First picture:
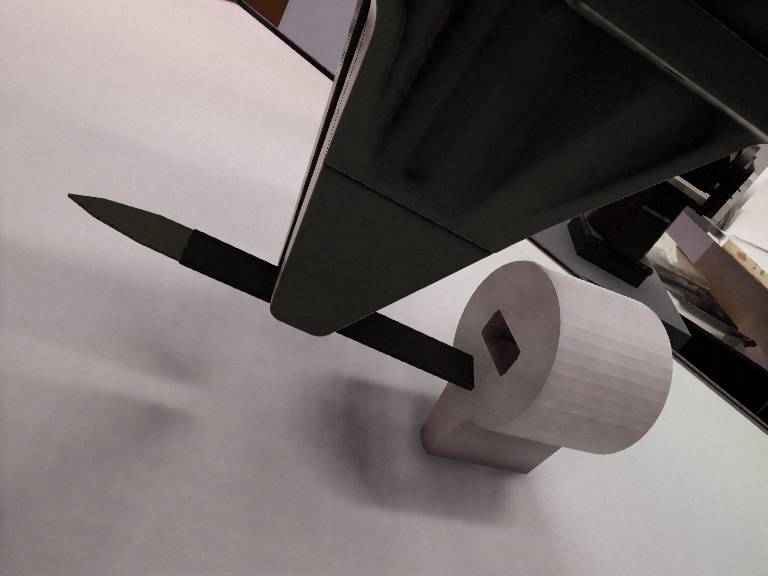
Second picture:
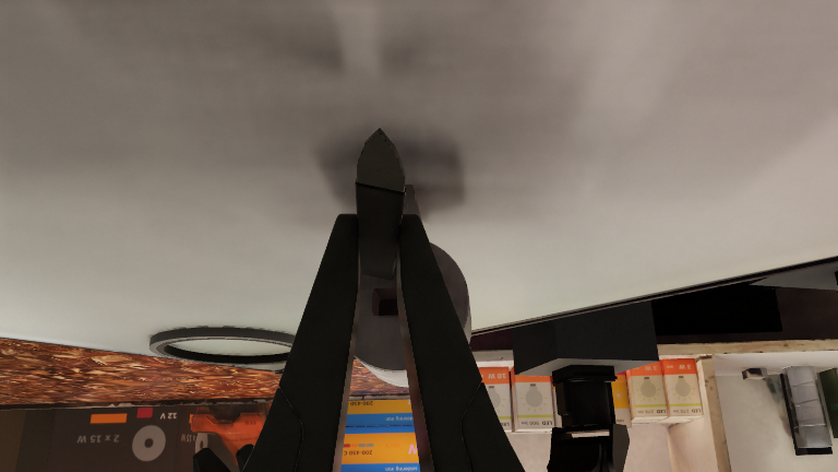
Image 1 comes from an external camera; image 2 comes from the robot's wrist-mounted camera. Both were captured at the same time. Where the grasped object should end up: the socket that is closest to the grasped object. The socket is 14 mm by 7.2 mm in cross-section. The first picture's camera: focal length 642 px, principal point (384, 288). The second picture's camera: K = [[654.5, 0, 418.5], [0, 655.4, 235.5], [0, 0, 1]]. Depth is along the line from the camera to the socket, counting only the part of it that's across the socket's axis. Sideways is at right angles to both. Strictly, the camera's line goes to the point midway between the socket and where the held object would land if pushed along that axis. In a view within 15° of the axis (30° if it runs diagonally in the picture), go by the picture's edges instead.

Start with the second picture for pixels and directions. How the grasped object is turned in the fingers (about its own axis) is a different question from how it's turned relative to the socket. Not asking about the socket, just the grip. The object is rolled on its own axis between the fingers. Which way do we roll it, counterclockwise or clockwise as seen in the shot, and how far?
Counterclockwise, 13°
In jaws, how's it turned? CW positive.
+13°
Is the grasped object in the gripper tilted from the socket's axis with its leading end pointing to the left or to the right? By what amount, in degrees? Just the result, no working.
7° left
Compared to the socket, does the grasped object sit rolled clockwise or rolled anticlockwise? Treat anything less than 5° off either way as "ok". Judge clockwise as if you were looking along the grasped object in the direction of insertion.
Clockwise
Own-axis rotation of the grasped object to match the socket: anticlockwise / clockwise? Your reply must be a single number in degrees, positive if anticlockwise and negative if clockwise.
12
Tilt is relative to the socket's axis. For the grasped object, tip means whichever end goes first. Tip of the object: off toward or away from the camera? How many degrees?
Away, 7°
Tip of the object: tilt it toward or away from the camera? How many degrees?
Toward, 7°
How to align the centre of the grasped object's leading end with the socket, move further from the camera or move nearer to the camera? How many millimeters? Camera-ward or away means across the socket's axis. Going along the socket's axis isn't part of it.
7 mm nearer
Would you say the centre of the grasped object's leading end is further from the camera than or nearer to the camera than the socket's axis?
Further
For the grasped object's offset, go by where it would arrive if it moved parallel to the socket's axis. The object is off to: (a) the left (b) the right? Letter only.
a
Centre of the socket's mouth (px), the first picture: (499, 342)
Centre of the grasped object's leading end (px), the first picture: (472, 373)
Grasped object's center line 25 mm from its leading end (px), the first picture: (363, 324)
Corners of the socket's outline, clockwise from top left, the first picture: (498, 307), (521, 353), (501, 378), (480, 331)
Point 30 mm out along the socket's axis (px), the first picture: (371, 303)
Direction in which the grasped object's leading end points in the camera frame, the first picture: [0.86, 0.41, 0.30]
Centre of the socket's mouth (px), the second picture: (399, 301)
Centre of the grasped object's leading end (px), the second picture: (376, 274)
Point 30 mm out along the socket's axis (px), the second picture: (381, 266)
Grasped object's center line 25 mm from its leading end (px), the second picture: (378, 246)
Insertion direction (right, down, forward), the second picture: [0.10, 0.34, 0.93]
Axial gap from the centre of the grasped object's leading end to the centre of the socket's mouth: 5 mm
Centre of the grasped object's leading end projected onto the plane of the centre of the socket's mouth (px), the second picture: (379, 280)
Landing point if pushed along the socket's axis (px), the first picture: (492, 378)
